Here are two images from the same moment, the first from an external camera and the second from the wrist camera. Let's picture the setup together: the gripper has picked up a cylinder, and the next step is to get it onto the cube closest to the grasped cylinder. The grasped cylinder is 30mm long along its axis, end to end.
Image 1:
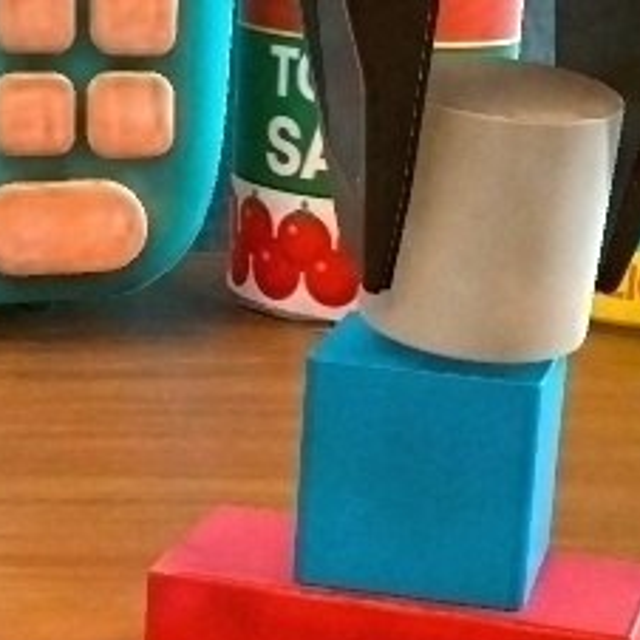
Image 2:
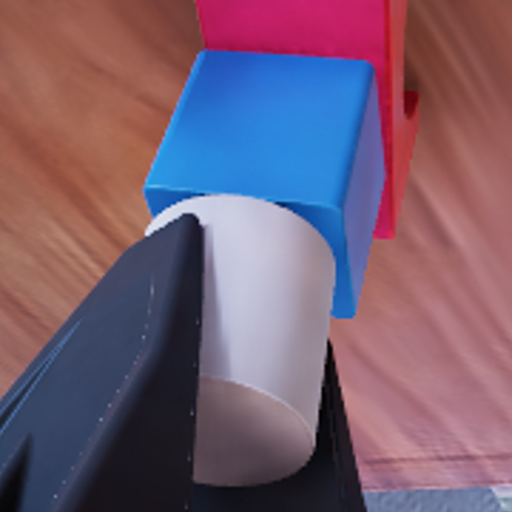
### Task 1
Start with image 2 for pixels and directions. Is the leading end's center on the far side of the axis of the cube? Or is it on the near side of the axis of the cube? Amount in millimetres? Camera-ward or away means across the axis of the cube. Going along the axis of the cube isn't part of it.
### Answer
near side, 2.9 mm
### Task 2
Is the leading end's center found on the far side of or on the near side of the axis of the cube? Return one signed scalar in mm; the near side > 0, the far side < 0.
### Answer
2.9
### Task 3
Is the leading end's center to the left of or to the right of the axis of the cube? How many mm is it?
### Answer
left, 1.9 mm
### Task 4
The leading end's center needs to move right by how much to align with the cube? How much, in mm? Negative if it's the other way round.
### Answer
1.9
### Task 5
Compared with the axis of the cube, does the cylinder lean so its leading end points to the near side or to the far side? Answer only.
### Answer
far side
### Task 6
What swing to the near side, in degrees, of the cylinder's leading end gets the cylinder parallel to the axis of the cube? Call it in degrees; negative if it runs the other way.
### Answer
6
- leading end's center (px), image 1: (470, 321)
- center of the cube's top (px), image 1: (441, 343)
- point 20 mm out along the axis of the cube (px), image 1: (454, 183)
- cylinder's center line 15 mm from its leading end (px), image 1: (487, 205)
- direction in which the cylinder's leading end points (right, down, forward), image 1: [-0.12, 0.90, 0.43]
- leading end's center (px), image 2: (238, 260)
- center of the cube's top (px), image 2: (253, 257)
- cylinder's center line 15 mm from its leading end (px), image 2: (222, 343)
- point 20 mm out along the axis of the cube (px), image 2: (218, 371)
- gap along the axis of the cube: 3.1 mm
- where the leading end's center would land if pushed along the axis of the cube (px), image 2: (244, 243)
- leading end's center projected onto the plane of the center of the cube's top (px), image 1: (468, 345)
